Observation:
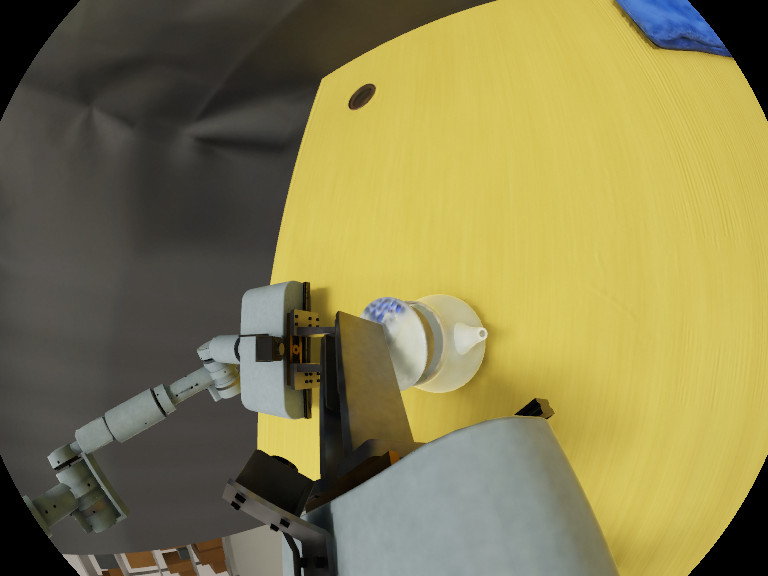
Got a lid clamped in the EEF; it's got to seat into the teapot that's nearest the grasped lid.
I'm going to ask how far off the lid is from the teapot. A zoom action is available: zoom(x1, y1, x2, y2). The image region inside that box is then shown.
zoom(330, 250, 480, 400)
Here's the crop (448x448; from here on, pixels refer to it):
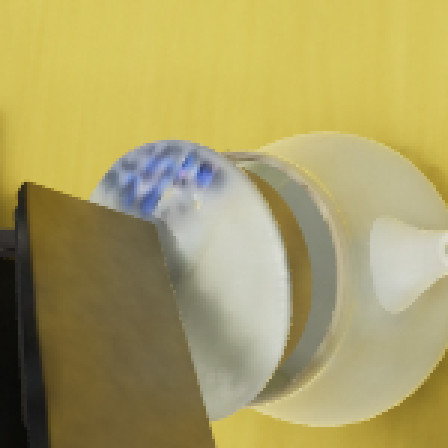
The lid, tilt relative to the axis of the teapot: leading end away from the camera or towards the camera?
towards
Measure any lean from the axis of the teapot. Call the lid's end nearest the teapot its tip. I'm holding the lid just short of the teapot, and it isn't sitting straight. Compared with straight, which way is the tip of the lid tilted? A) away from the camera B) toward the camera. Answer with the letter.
B
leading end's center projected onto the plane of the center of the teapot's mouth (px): [235, 276]
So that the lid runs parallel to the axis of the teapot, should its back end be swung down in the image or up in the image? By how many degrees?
up, 7.1°
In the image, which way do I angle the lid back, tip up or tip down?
Tip down
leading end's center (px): [218, 275]
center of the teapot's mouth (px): [226, 279]
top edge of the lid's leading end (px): [211, 163]
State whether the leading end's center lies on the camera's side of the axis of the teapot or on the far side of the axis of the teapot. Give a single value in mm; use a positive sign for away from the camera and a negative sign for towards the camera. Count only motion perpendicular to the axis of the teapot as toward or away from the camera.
-3
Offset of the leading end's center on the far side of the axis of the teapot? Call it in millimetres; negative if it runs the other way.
-3
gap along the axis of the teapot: 7 mm
